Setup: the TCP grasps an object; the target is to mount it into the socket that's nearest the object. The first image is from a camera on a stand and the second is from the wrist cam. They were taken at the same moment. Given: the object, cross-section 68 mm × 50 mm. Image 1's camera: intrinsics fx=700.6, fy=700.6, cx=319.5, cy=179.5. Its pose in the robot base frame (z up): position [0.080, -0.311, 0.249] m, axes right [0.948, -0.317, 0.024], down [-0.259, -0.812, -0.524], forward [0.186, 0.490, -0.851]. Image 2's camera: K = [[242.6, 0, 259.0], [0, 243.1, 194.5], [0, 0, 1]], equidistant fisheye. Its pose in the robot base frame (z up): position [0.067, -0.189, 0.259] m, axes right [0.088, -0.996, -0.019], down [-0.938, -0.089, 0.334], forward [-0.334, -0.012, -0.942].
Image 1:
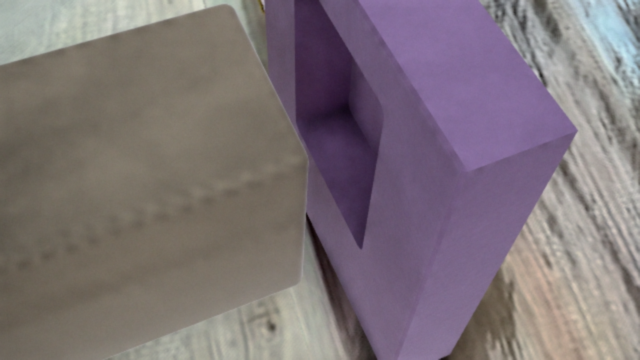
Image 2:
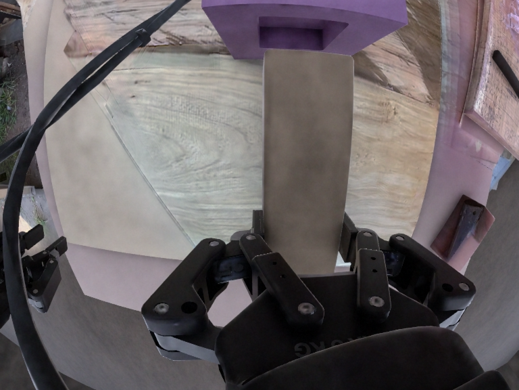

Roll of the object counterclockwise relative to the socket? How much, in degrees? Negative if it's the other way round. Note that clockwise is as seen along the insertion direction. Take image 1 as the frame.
-1

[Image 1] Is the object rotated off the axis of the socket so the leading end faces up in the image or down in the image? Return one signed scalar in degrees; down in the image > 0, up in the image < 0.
0

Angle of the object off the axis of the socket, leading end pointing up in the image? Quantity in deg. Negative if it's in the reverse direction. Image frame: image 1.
0

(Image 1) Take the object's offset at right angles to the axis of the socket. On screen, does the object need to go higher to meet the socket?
Yes

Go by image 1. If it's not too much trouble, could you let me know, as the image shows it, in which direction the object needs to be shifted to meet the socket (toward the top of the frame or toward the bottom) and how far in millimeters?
Toward the top of the frame, 4 mm

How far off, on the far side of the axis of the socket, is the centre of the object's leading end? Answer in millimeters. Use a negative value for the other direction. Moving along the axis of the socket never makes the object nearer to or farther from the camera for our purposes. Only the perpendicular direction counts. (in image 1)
0

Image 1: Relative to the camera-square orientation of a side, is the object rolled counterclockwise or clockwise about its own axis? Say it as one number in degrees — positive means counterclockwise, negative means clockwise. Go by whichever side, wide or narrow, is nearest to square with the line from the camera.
31

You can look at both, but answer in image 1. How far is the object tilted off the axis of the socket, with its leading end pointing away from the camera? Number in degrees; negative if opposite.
0
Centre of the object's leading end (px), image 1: [272, 154]
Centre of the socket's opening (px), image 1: [330, 119]
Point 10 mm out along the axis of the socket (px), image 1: [296, 130]
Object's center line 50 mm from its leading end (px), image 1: [83, 217]
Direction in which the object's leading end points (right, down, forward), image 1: [0.92, -0.32, 0.24]
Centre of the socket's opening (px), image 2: [296, 36]
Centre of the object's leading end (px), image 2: [300, 62]
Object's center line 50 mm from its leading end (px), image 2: [300, 135]
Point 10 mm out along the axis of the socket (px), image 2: [296, 49]
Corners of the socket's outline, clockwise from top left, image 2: [256, 16], [350, 23], [322, 50], [259, 48]
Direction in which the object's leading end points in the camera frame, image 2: [0.00, -0.95, -0.32]
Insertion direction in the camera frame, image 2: [0.00, -0.94, -0.33]
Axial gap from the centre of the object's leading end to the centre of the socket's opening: 18 mm
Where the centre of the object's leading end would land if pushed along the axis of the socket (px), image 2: [300, 37]
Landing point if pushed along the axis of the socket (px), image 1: [334, 132]

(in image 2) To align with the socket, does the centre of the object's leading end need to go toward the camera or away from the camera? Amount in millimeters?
Toward, 3 mm

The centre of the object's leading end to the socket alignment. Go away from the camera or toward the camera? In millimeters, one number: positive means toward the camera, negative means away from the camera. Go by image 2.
3

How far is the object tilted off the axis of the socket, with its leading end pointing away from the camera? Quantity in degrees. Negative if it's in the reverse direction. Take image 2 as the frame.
1
